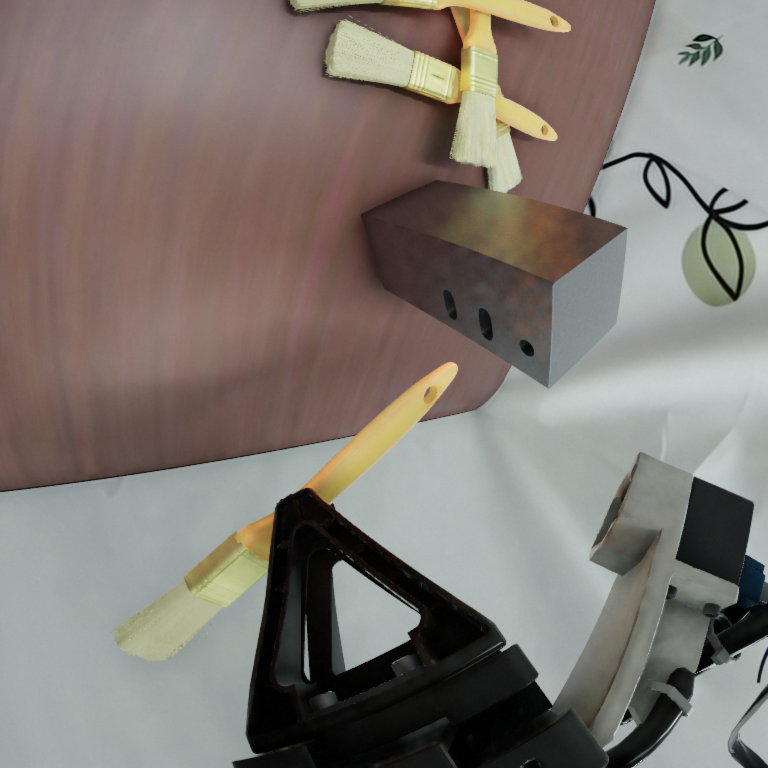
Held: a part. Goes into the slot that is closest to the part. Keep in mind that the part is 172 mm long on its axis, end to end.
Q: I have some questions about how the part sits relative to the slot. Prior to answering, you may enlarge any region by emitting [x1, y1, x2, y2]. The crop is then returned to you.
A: [320, 260, 540, 480]
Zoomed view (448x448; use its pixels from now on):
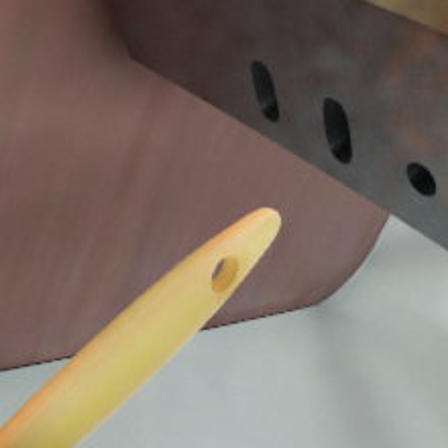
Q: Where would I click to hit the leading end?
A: (276, 213)
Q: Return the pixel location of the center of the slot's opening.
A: (337, 131)
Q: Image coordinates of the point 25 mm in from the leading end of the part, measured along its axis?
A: (189, 296)
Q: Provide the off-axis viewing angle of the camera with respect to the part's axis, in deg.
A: 63
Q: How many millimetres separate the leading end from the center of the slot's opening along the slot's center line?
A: 22.8 mm
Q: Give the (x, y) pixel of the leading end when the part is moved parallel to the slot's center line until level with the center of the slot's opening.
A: (355, 155)
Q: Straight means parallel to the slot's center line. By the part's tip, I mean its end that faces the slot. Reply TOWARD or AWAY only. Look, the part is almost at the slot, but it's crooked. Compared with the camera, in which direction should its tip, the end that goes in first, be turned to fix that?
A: TOWARD
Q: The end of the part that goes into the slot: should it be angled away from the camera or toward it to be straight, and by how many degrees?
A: Toward the camera, 4°
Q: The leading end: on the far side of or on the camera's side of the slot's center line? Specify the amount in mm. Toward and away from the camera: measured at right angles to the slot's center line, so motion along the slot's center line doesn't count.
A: 0.2 mm to the camera's side
